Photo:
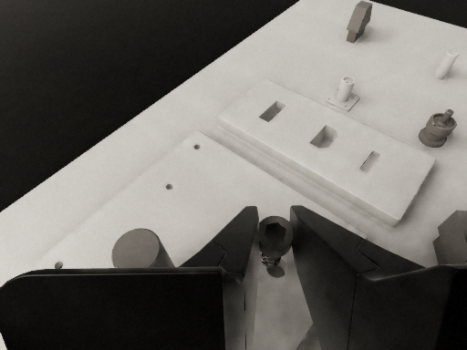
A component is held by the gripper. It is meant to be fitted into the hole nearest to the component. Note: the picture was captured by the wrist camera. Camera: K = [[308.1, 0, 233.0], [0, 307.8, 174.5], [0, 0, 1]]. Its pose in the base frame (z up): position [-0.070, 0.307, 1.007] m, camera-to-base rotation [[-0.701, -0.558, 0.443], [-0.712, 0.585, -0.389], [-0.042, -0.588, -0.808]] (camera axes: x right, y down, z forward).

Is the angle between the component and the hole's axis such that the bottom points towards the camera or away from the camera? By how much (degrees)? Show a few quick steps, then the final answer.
If it were straight, the component would be seen about 21° from end-on
It's seen about 18° from end-on
Its tail end leans 21 - 18 = 3° towards the camera, so its bottom points away from the camera
Answer: 3° away
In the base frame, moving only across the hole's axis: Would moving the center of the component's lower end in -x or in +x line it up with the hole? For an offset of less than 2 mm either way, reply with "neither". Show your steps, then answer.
Move right ≈ 3.4 mm, along [-0.85, -0.52, 0.00]
Move away from the camera ≈ 0.2 mm, along [0.52, -0.85, 0.00]
x: 3.4 × -0.85 + 0.2 × 0.52 = -2.8 mm
Answer: -x
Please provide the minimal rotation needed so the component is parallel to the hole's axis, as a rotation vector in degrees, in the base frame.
[2, 3, 0]
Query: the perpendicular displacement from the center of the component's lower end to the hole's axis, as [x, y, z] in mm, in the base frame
[-2.8, -1.9, 0.0]
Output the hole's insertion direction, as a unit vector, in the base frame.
[0.00, 0.00, -1.00]
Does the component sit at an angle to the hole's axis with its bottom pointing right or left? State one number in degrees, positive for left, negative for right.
1
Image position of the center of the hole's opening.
(276, 267)
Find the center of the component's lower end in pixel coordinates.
(270, 258)
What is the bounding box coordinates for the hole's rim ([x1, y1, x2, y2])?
[266, 257, 287, 277]
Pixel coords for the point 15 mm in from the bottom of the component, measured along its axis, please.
(272, 245)
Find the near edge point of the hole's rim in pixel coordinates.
(275, 277)
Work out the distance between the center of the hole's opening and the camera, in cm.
14.2 cm
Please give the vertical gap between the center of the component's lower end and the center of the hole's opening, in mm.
9.1
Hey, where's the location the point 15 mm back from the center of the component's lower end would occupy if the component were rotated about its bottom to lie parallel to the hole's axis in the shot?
(272, 243)
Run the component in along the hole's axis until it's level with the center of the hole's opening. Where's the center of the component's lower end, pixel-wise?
(269, 265)
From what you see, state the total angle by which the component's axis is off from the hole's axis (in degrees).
3
